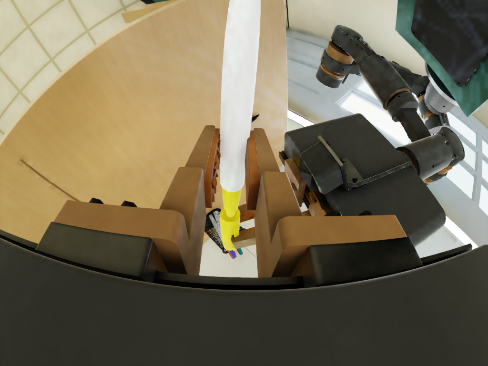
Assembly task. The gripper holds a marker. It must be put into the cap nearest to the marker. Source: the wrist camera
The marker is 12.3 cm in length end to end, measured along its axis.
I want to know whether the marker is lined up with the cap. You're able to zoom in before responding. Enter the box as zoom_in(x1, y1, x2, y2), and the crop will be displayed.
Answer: zoom_in(180, 170, 280, 270)
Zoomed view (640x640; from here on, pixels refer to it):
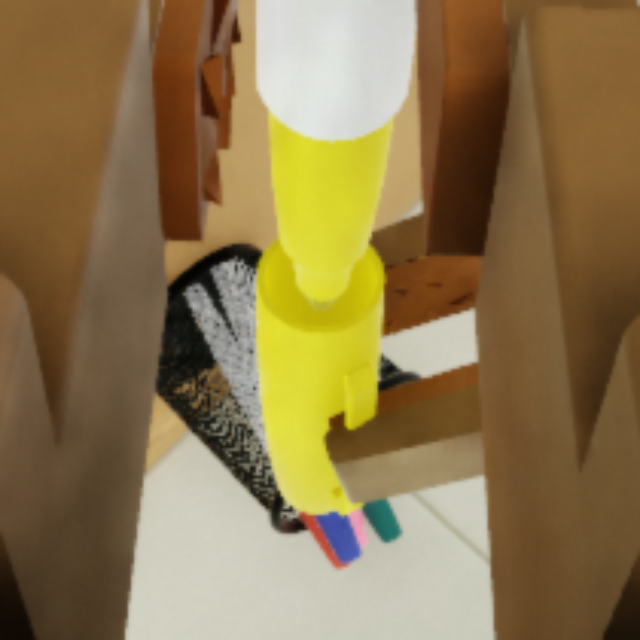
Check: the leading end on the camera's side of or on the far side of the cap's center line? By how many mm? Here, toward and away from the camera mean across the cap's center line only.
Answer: Camera's side, 4 mm
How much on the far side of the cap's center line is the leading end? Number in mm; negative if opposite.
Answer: -4
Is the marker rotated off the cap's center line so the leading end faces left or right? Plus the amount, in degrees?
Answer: Left, 1°
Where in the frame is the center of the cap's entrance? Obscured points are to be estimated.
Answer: [320, 277]
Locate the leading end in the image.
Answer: [320, 307]
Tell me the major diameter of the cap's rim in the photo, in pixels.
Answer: 113 px
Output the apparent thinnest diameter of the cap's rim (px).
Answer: 95 px
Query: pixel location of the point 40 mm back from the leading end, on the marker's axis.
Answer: [334, 51]
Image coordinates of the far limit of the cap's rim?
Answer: [321, 230]
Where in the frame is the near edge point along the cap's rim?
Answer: [319, 326]
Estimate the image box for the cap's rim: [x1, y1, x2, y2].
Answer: [264, 230, 376, 326]
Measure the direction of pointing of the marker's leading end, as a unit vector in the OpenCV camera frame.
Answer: [-0.08, 0.63, 0.78]
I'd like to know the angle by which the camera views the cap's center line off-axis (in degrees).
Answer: 32°
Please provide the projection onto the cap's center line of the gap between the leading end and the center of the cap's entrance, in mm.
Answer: 0 mm
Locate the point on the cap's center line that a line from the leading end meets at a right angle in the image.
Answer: [320, 276]
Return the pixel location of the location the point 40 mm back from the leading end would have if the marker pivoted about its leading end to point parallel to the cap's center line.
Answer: [328, 41]
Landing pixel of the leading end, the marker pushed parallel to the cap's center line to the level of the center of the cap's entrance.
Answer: [320, 308]
